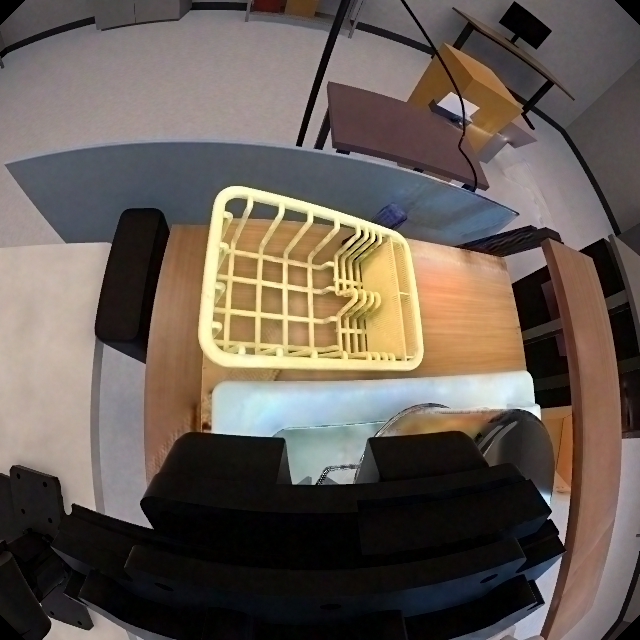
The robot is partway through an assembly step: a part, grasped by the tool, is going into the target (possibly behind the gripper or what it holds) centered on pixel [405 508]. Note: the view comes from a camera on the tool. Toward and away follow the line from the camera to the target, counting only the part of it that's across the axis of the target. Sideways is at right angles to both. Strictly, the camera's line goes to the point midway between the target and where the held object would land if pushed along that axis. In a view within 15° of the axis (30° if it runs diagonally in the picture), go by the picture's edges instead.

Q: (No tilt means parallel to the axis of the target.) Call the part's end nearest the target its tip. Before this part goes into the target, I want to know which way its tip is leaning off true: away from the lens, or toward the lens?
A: Toward the lens
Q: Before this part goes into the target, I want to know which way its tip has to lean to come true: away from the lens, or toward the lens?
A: Away from the lens
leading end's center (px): [423, 480]
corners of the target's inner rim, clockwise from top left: [263, 425], [495, 404], [493, 546], [275, 607]
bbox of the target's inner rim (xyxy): [263, 404, 495, 607]
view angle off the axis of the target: 35.8°
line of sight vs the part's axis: 43.5°
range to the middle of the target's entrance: 20.8 cm
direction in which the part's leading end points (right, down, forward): [-0.35, 0.21, 0.91]
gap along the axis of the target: 17.0 mm
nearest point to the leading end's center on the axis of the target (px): [419, 515]
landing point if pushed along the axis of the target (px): [408, 476]
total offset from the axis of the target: 22.5 mm
